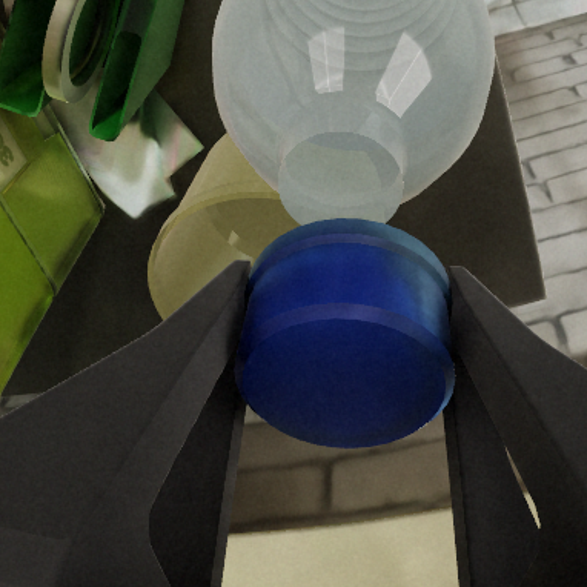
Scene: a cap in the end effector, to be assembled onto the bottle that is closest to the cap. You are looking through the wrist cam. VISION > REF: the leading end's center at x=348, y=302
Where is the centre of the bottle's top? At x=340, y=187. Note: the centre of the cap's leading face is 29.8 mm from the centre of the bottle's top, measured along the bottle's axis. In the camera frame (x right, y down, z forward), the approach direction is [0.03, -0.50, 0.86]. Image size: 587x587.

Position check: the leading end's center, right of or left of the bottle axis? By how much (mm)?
Right, 3 mm
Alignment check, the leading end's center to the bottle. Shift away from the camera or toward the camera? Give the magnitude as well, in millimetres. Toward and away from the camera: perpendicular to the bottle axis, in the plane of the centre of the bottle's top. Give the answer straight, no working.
Toward, 4 mm
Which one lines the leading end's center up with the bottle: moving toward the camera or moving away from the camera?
Toward
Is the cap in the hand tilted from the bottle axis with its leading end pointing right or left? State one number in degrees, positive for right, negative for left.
0
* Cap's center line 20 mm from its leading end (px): x=343, y=391
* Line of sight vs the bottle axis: 33°
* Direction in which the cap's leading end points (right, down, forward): [0.02, -0.50, 0.87]
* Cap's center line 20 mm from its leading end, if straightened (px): x=343, y=391
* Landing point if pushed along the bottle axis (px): x=354, y=205
